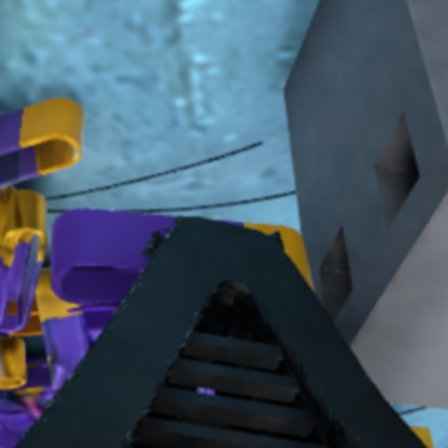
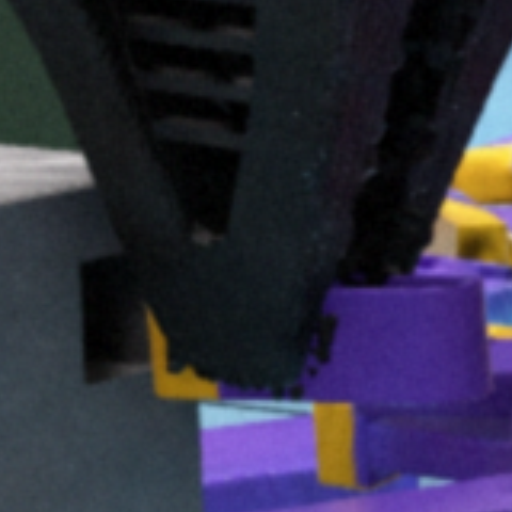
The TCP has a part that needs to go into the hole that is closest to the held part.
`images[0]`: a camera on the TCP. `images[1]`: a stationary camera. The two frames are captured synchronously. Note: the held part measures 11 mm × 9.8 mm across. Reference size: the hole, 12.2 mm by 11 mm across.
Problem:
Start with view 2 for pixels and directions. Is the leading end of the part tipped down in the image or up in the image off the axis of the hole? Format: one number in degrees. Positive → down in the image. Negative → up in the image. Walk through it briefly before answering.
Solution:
Leading end at (162, 333)
30 mm back along its center line: (394, 339)
If it were straight, that would be at (396, 361)
The difference has a component of 21.7 px up in the image
At about 10.51 px/mm, that's 21.7 / 10.51 = 2.1 mm
Its tail end leans asin(2.1 / 30) = 4° that way, so its leading end points down in the image
=> 4
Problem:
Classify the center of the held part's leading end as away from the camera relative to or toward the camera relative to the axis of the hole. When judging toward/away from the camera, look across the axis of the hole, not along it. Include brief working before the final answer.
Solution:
View 2: leading end at (162, 333), hole at (120, 315)
View 1: leading end at (307, 274), hole at (335, 278)
Let g be the gap along the axis, d the offset away from view 2's camera, and s the offset downward in view 2
s ≈ 1.3 mm
In view 2 it looks 4.3 mm out along the axis: 0.74 g + 0.67 d = 4.3
In view 1 it looks 4.2 mm out along the axis: 0.94 g + 0.3 d + 0.15 s = 4.2
Solving: g = 3.4 mm, d = 2.6 mm
=> away
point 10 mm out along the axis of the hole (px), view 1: (272, 269)
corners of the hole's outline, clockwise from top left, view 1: (342, 224), (352, 289), (327, 331), (319, 268)
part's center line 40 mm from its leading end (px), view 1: (52, 253)
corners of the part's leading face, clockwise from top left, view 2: (133, 284), (180, 272), (191, 383), (144, 395)
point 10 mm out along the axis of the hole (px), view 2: (196, 324)
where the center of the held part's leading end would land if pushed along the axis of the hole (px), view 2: (137, 330)
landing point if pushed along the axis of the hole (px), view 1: (328, 277)
